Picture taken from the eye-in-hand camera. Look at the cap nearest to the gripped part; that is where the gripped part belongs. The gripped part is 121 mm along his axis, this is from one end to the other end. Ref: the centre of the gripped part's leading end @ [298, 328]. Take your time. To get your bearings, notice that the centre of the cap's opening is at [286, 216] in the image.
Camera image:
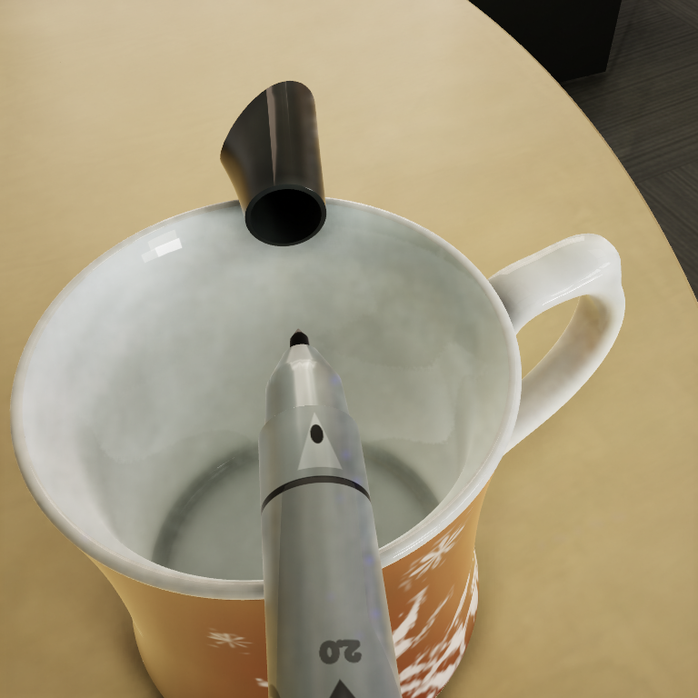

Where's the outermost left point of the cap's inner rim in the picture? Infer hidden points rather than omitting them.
[250, 220]

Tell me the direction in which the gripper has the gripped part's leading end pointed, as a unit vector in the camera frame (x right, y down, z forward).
[-0.11, -0.70, 0.71]

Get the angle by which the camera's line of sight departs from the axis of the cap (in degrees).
41

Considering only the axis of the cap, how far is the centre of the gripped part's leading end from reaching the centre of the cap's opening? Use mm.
32.6 mm

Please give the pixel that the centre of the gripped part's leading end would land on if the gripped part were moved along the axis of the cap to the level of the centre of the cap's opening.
[284, 203]

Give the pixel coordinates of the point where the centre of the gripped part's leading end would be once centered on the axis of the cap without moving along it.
[299, 341]

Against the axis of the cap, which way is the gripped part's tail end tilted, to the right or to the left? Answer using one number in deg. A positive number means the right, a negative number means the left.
0

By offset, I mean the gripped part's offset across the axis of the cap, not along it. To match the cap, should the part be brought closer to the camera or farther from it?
Farther

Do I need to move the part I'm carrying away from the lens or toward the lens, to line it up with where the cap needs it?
I need to move it away from the lens.

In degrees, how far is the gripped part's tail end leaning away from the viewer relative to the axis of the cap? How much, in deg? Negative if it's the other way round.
-5
